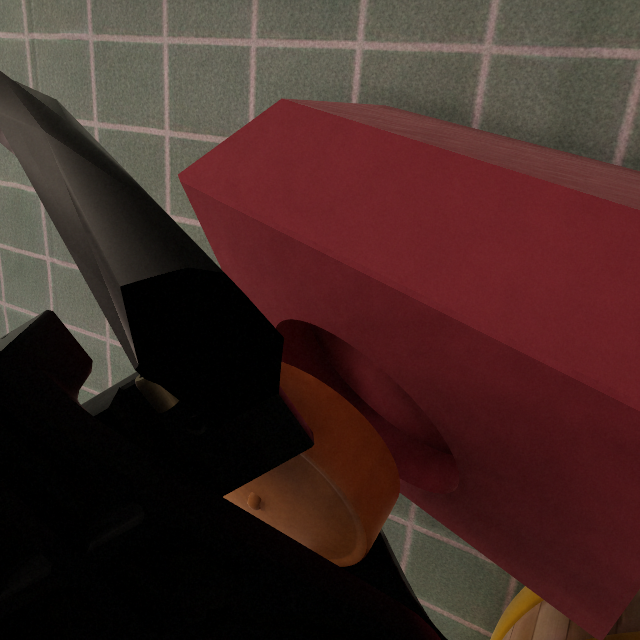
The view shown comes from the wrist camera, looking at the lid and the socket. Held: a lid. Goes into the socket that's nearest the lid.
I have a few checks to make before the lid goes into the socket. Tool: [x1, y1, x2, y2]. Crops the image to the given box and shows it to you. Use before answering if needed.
[150, 260, 520, 630]
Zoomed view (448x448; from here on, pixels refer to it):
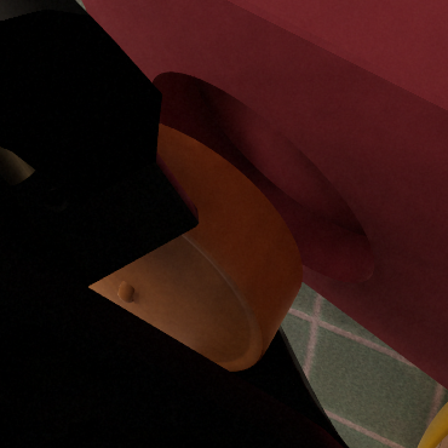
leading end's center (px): x=182, y=218
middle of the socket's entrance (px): x=253, y=180
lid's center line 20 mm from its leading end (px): x=132, y=285
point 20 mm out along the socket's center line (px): x=196, y=243
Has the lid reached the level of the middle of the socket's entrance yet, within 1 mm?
no
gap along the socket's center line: 17 mm
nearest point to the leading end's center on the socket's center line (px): x=204, y=234
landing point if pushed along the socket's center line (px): x=231, y=166
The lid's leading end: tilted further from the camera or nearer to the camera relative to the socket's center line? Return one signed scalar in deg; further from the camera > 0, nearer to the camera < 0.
16
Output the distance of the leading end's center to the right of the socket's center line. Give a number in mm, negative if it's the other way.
-6
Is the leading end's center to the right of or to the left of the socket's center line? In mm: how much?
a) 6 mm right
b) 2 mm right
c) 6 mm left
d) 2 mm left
c
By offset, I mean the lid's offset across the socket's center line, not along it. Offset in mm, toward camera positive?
-4 mm
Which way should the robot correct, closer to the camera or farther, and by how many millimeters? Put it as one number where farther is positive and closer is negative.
-4 mm
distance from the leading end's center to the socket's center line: 7 mm
